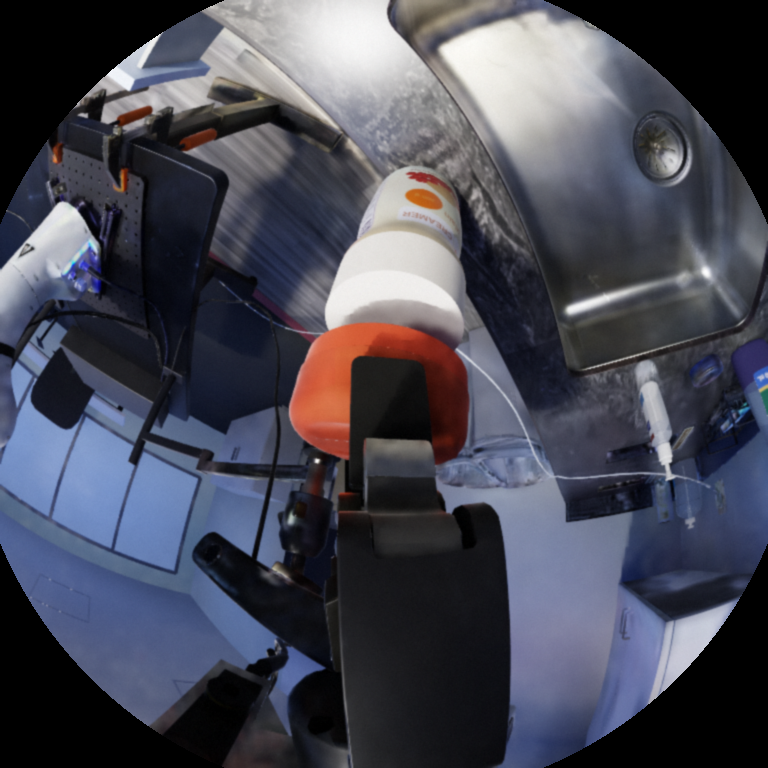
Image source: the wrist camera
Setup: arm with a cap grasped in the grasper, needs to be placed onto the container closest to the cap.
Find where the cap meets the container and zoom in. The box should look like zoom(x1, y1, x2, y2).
zoom(220, 210, 500, 490)
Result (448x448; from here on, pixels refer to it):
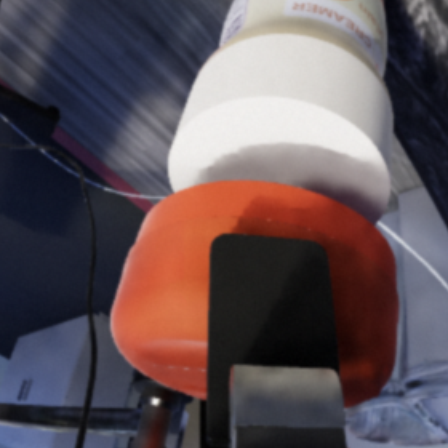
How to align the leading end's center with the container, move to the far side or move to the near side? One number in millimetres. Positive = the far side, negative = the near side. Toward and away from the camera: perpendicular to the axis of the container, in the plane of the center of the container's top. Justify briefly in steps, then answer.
Leading end at (266, 265), container at (276, 190)
Gap along the axis ≈ 20.5 mm
Pushed straight on, it lands at (275, 211)
Its miss has a component of 20.8 px to the far side
Scale that way ≈ 2.24 px/mm
Offset = 20.8 / 2.24 = 9.3 mm
So: -9.3
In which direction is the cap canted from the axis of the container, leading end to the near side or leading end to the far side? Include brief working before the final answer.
If it were straight, the cap would be seen about 56° from end-on
It's seen about 60° from end-on
Its rear end leans 60 - 56 = 4° to the far side, so its leading end points to the near side
So: near side
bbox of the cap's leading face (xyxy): [141, 179, 396, 320]
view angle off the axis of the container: 46 degrees
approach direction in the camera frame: [0.15, -0.83, 0.54]
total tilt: 4 degrees
